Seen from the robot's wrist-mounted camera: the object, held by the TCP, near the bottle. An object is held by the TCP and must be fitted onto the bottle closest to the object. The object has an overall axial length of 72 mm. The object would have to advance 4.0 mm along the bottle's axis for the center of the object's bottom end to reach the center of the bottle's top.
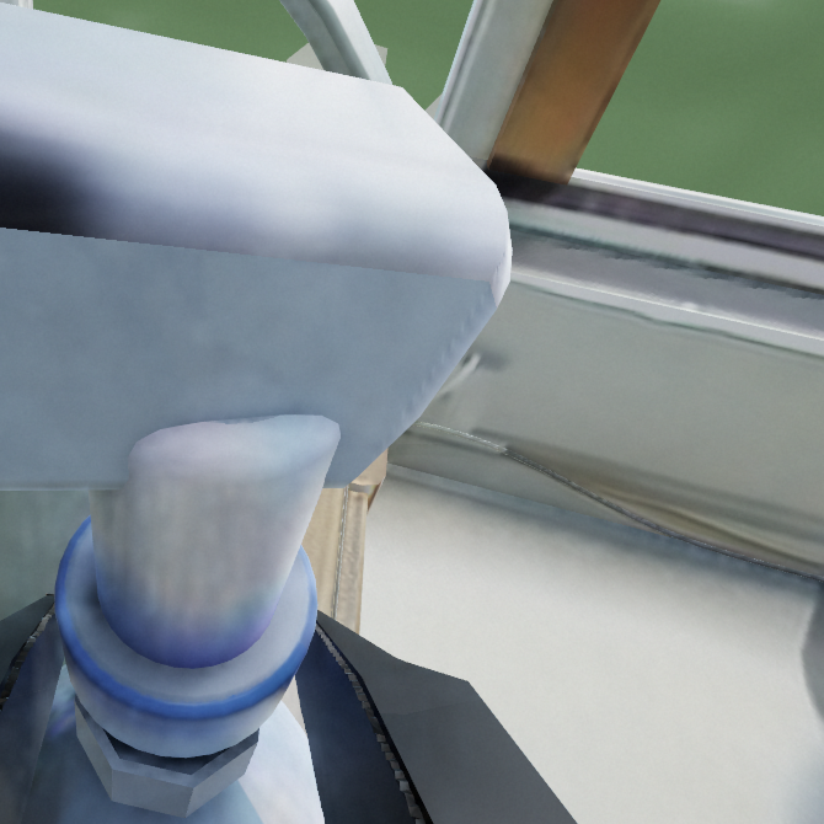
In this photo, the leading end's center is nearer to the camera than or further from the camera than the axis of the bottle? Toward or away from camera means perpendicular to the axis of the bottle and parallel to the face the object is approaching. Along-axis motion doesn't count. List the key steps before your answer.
Leading end at (180, 634), bottle at (173, 684)
Gap along the axis ≈ 4.0 mm
Pushed straight on, it lands at (178, 648)
Its miss has a component of 36.7 px further from the camera
Scale that way ≈ 6.61 px/mm
Offset = 36.7 / 6.61 = 5.6 mm
Answer: further
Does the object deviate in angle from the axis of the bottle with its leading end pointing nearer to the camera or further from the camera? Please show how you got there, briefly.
Leading end at (180, 634)
50 mm back along its center line: (217, 373)
If it were straight, that would be at (231, 335)
The difference has a component of 36.9 px nearer to the camera
At about 6.96 px/mm, that's 36.9 / 6.96 = 5.3 mm
Its back end leans asin(5.3 / 50) = 6° that way, so its leading end points further from the camera
Answer: further
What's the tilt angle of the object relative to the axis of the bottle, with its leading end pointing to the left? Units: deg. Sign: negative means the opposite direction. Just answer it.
-1
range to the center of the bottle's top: 9.3 cm
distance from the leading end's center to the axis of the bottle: 5.5 mm
